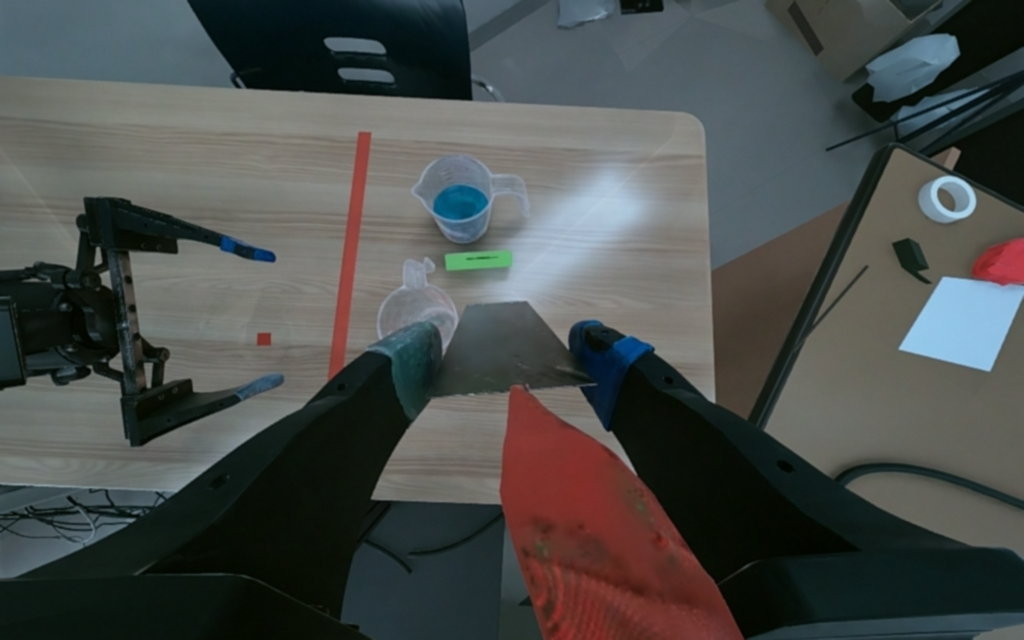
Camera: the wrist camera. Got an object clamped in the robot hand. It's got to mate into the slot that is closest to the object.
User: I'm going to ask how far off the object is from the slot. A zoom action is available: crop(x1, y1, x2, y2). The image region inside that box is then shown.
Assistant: crop(360, 210, 630, 480)
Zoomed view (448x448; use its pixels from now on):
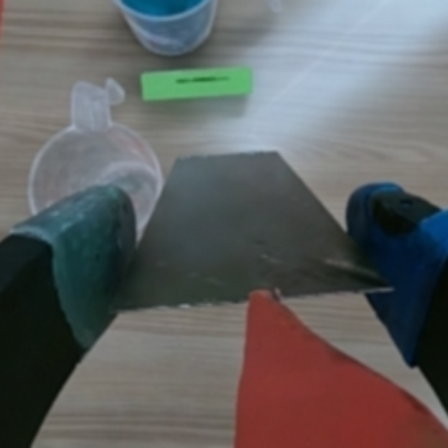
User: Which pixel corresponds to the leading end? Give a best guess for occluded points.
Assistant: (226, 154)
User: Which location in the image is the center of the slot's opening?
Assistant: (203, 79)
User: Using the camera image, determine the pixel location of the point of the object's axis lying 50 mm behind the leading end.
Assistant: (234, 175)
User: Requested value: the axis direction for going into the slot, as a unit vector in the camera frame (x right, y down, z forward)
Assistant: [-0.11, -0.27, 0.96]
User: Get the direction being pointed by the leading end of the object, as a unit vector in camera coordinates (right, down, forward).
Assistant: [-0.10, -0.19, 0.98]
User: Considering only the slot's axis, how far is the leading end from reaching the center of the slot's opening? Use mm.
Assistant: Hard to tell from nearly end-on: about 182 to 227 mm. A look from the side would settle it.
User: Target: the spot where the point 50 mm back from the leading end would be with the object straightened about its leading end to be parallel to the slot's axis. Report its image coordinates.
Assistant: (235, 186)
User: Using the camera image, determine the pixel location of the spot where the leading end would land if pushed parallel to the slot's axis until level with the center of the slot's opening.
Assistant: (210, 97)
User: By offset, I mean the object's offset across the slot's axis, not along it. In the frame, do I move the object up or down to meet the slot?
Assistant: up
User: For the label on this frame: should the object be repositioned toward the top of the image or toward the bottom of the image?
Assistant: Top
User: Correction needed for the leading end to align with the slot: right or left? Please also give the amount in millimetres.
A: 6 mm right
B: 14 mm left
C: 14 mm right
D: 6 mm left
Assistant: D
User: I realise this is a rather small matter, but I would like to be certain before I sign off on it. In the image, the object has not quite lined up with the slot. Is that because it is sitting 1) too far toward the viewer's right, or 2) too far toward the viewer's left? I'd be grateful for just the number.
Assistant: 1
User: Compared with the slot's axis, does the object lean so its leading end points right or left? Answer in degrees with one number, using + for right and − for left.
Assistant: 1
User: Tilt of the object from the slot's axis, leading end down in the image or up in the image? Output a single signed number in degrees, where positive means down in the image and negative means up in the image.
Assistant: 4
